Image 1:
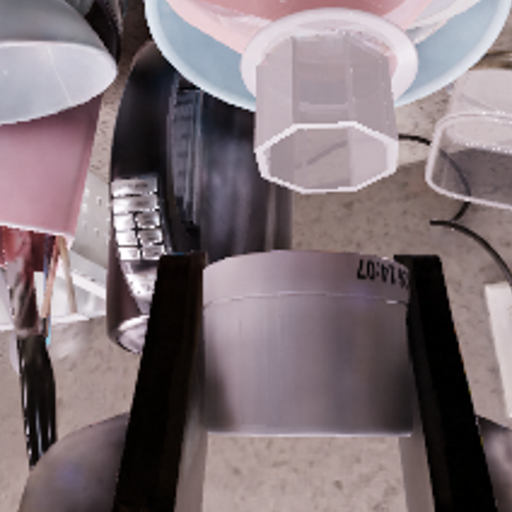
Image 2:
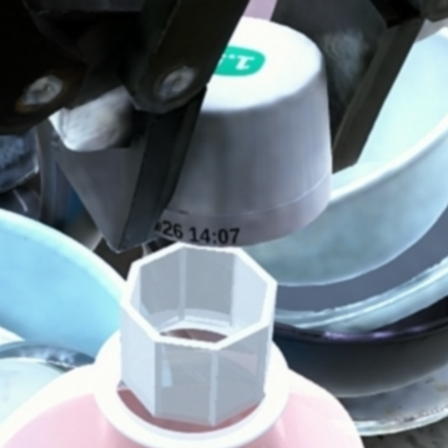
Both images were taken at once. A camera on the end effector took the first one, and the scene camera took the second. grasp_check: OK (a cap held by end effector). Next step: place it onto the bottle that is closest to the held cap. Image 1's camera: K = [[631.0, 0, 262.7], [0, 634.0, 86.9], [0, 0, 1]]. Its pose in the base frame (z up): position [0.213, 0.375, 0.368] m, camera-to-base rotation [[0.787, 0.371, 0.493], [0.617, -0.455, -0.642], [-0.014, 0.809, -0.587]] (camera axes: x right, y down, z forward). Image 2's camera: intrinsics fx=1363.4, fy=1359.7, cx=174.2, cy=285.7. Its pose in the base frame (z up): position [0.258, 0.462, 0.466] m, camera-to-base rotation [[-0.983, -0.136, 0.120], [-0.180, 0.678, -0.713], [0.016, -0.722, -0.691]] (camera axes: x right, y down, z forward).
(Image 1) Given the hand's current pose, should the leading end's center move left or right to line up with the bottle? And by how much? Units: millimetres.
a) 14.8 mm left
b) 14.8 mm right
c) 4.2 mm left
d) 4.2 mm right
d
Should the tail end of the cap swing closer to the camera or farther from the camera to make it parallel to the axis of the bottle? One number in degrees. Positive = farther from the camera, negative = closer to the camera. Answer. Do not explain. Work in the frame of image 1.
-8.2
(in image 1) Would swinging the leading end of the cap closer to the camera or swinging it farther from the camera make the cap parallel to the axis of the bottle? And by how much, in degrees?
Farther, 8.2°
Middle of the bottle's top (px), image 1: (327, 161)
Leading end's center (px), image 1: (305, 273)
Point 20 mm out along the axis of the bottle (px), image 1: (332, 275)
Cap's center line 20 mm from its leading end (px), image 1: (308, 420)
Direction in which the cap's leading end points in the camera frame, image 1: [0.01, -0.88, 0.47]
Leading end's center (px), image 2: (226, 189)
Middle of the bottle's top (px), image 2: (198, 292)
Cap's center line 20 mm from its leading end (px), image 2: (222, 71)
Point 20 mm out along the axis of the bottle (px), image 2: (202, 196)
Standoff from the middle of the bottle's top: 19.7 mm
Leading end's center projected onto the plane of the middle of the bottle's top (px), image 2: (221, 284)
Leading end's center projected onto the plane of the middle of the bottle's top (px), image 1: (302, 161)
